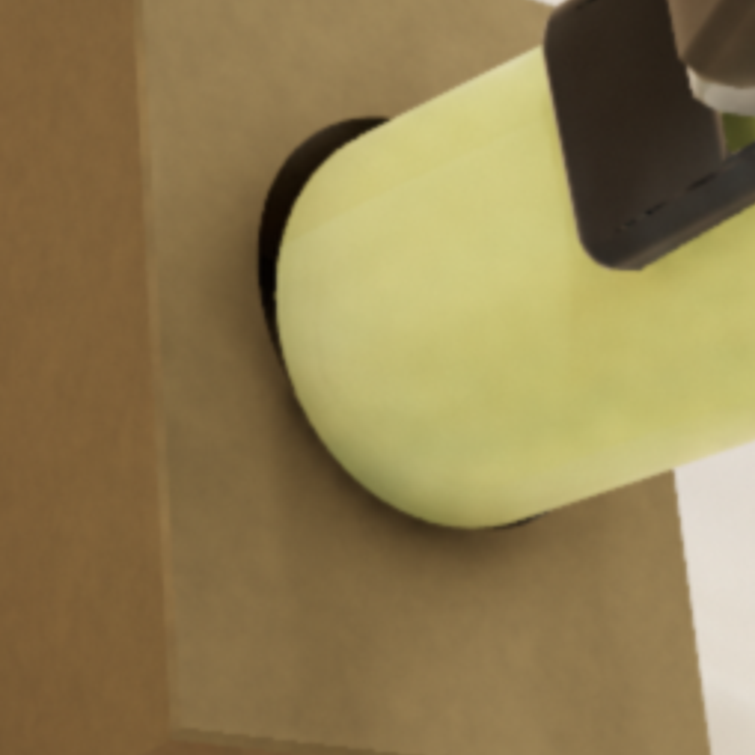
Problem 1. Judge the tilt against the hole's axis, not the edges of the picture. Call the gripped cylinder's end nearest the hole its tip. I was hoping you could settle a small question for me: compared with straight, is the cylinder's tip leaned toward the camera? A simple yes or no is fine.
No
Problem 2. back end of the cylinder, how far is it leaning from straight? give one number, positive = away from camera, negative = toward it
-9°
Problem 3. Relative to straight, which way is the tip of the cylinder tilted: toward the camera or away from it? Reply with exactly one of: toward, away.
away
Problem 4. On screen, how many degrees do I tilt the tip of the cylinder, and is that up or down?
4°, down
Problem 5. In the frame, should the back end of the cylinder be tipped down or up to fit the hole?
up
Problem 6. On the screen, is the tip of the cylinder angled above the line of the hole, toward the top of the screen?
Yes
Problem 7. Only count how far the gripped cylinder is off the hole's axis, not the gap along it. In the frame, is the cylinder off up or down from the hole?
down
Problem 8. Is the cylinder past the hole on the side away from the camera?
No
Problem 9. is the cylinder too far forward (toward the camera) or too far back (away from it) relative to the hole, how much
too far forward, 3.5 mm
